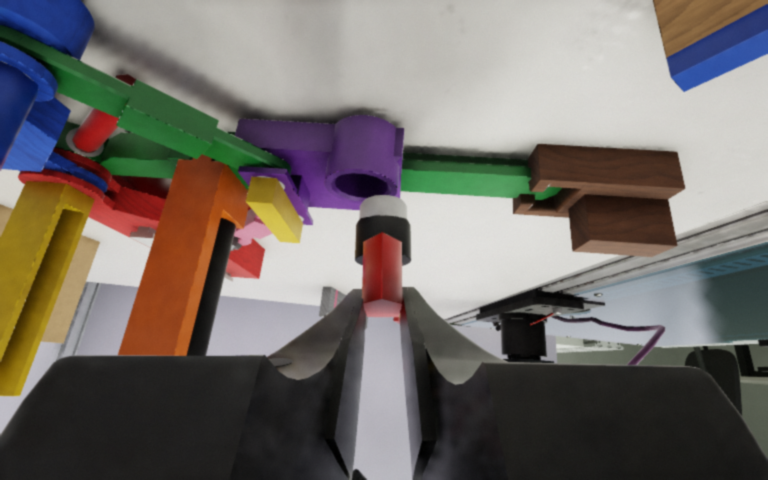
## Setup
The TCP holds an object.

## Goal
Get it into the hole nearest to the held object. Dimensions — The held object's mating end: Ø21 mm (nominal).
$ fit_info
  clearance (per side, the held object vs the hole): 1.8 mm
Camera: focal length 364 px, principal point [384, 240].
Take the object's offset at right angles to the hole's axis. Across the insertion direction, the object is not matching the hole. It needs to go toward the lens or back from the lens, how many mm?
Back from the lens, 5 mm.
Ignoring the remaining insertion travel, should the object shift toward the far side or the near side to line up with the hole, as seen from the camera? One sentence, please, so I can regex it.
It should shift toward the far side.
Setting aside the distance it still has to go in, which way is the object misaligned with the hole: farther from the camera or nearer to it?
Nearer
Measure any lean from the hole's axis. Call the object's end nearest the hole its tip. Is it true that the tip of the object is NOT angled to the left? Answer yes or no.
no
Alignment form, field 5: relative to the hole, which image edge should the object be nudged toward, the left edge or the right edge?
Left edge
